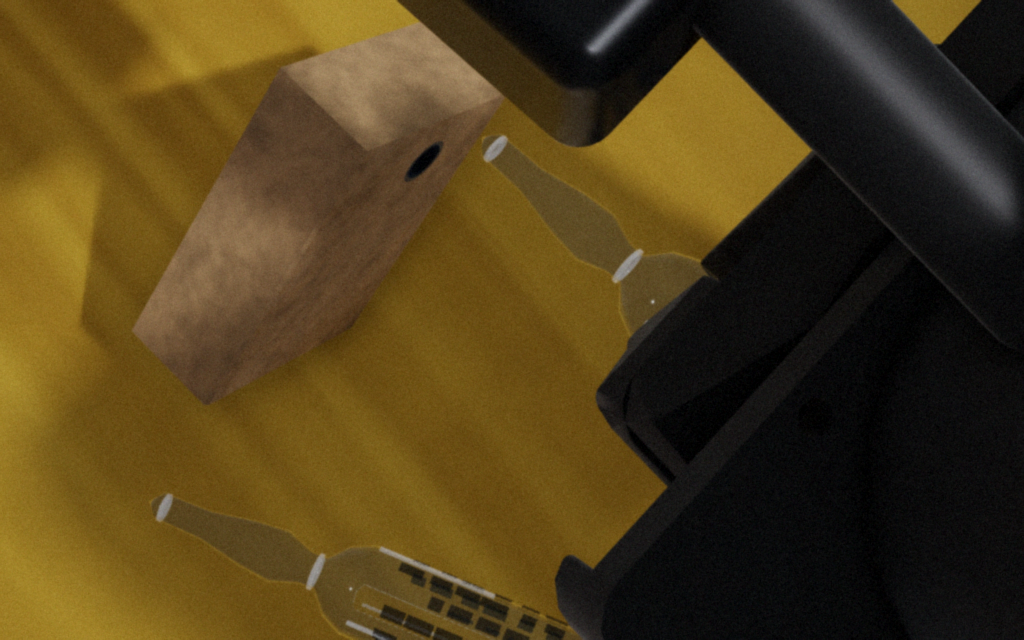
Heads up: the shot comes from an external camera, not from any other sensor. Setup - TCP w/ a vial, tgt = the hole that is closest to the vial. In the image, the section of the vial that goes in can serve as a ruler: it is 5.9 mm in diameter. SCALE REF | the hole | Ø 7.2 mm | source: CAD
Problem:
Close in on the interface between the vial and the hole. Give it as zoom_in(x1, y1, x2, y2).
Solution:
zoom_in(360, 0, 640, 280)
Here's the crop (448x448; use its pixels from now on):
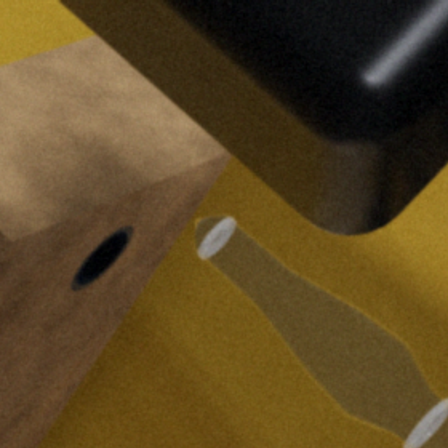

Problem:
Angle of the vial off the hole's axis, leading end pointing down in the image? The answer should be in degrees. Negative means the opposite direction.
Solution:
2
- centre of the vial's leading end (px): (195, 219)
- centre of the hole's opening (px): (102, 258)
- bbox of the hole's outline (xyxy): [77, 232, 127, 284]
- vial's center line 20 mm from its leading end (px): (340, 347)
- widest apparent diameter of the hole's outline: 70 px
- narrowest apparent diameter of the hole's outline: 19 px
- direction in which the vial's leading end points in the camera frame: [-0.73, -0.66, 0.19]
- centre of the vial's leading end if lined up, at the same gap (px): (131, 285)
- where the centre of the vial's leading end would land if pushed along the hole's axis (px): (166, 191)
